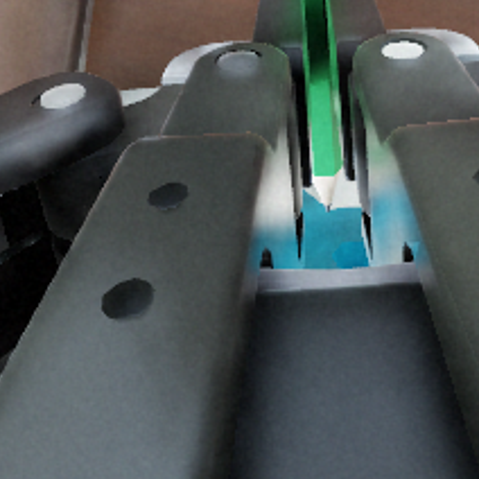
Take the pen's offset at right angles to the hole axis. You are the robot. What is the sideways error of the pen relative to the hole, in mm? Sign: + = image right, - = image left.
-4.5 mm
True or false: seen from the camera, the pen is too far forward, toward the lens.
False
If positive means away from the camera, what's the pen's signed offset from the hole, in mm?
+4.9 mm
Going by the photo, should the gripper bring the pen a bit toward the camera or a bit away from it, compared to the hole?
A bit toward the camera, 4.9 mm.
